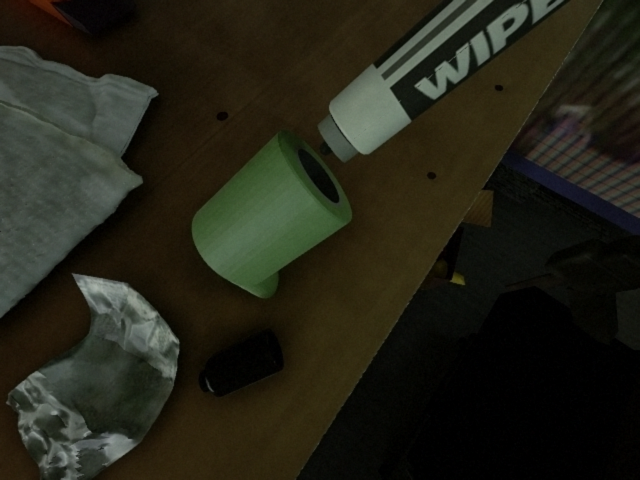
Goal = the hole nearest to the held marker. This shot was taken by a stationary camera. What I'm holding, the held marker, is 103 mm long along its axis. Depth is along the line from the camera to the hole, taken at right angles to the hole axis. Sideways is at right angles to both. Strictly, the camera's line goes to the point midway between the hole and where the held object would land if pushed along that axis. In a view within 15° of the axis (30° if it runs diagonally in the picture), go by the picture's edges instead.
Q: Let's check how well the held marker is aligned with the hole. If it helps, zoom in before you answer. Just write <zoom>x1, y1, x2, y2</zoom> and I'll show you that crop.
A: <zoom>140, 0, 520, 380</zoom>
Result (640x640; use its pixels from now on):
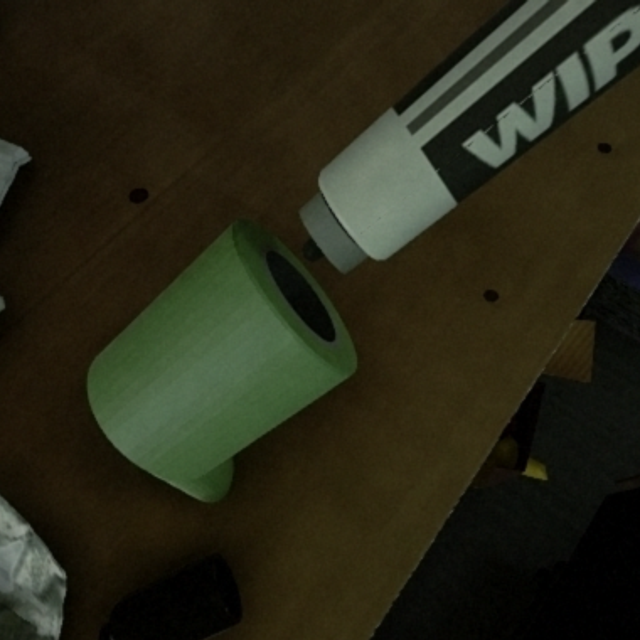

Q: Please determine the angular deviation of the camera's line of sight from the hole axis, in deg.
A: 75 degrees

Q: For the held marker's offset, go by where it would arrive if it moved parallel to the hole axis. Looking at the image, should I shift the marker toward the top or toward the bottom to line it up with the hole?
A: Shift it toward the bottom of the image.

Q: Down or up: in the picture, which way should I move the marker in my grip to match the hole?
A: down

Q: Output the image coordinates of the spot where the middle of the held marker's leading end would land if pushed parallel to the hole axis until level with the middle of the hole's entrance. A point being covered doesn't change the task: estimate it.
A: (284, 275)

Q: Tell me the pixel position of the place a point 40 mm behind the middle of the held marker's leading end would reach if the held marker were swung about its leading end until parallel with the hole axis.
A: (524, 69)

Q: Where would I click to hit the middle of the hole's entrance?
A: (302, 296)

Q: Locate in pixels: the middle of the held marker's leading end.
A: (304, 258)

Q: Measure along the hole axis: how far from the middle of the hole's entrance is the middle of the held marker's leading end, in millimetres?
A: 5 mm

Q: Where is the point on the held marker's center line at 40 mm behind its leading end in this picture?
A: (527, 70)

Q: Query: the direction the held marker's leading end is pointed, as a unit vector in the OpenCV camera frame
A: [-0.76, 0.50, 0.40]

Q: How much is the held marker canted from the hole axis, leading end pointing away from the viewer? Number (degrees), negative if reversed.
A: 1

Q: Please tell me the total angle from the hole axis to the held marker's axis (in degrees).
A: 1 degree
